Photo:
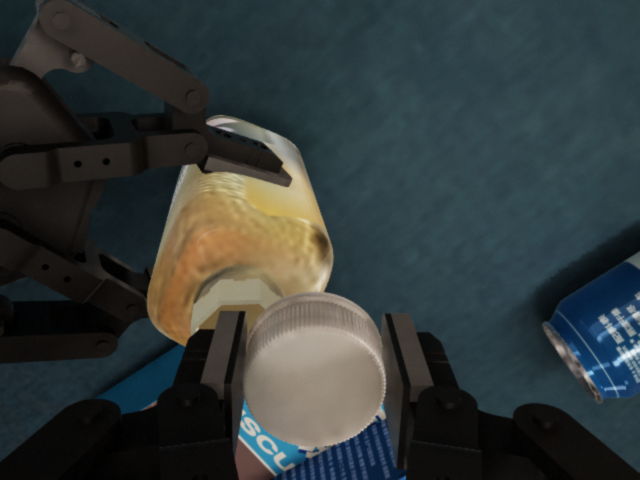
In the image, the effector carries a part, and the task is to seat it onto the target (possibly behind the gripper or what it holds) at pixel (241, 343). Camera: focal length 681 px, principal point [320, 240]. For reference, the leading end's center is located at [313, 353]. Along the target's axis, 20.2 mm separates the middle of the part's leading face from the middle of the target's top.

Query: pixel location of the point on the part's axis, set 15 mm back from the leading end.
[314, 383]
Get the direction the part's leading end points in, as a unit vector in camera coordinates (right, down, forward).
[-0.03, -0.36, 0.93]
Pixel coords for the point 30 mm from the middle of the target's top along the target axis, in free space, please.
[243, 403]
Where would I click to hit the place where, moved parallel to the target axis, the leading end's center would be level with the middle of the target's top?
[306, 317]
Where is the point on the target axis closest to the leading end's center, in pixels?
[242, 382]
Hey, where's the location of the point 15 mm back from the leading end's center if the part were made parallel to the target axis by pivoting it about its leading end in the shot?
[320, 384]
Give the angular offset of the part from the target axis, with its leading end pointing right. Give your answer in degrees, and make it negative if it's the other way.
5
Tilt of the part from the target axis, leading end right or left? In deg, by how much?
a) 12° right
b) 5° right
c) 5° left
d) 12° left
b
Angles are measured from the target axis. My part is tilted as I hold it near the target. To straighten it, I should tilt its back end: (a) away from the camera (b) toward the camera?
a
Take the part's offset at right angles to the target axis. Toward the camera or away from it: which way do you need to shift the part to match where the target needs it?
Away
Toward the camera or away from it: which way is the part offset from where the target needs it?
Toward
